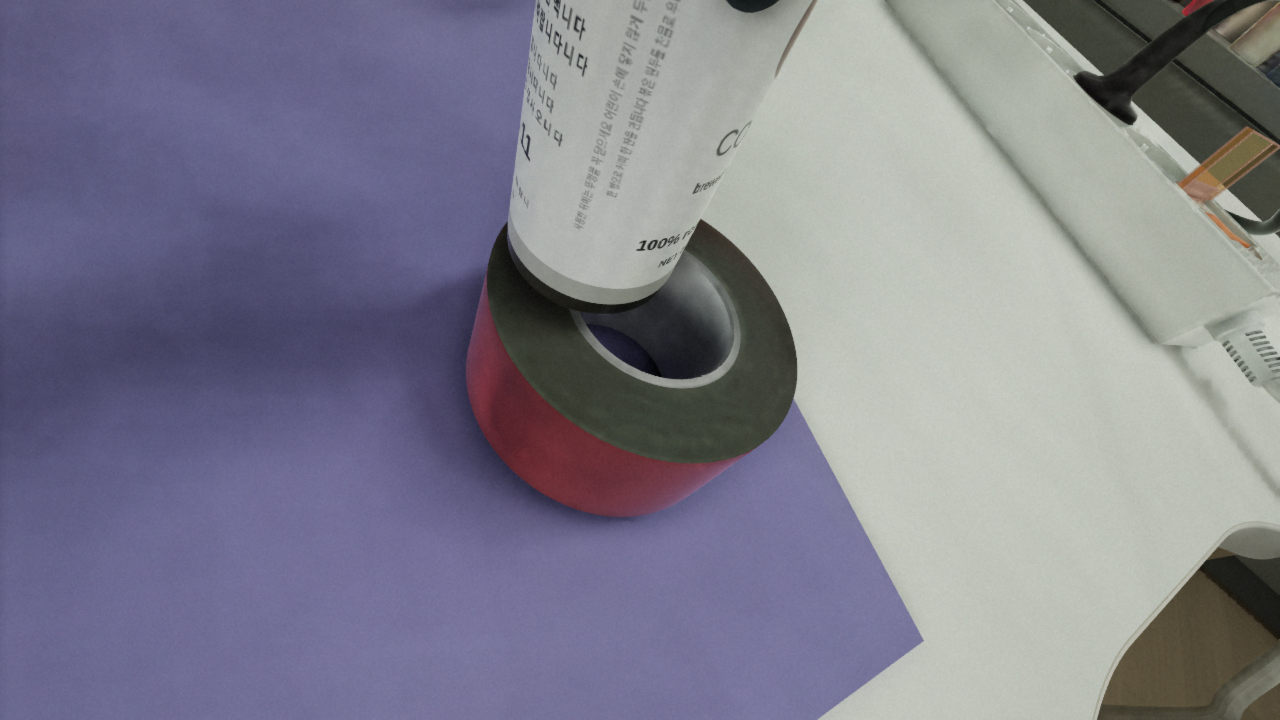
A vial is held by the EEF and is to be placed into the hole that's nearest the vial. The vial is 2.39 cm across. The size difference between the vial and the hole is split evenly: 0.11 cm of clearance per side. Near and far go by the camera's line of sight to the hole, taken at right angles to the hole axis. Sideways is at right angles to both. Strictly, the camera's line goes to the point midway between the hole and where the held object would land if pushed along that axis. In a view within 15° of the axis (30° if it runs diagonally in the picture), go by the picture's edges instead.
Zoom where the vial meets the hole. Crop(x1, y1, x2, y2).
crop(310, 0, 860, 550)
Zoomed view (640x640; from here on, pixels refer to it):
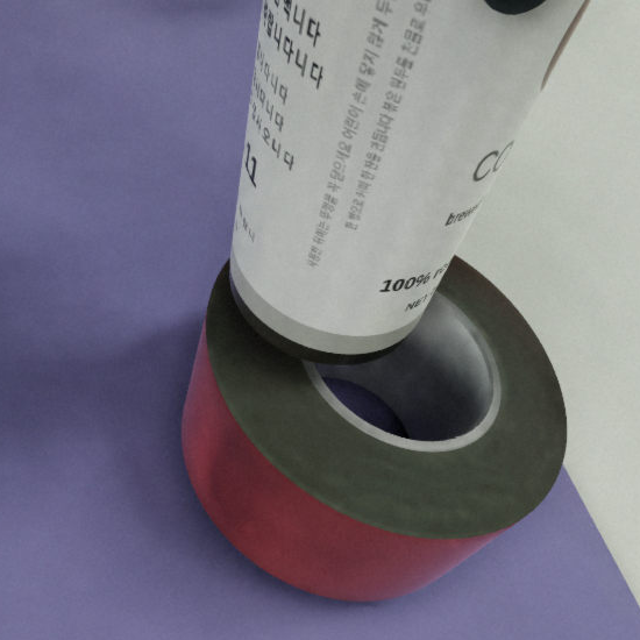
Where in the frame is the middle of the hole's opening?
[404, 352]
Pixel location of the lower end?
[324, 294]
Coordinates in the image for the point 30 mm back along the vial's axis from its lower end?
[400, 61]
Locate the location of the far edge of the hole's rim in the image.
[433, 295]
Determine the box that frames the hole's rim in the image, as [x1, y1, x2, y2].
[308, 277, 491, 440]
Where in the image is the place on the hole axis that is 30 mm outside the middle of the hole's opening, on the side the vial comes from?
[536, 167]
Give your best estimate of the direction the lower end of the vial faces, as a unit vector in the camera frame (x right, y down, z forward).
[-0.30, 0.50, 0.81]
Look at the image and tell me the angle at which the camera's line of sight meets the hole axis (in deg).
46°
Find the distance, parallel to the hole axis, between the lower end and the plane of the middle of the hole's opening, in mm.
3.1 mm
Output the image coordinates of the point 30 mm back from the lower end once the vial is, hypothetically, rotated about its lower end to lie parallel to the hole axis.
[433, 68]
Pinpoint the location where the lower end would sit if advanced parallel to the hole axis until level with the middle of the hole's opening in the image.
[317, 310]
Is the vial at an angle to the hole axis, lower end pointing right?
yes
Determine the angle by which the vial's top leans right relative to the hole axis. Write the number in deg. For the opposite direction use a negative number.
-5
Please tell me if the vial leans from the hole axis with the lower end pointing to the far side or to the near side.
far side
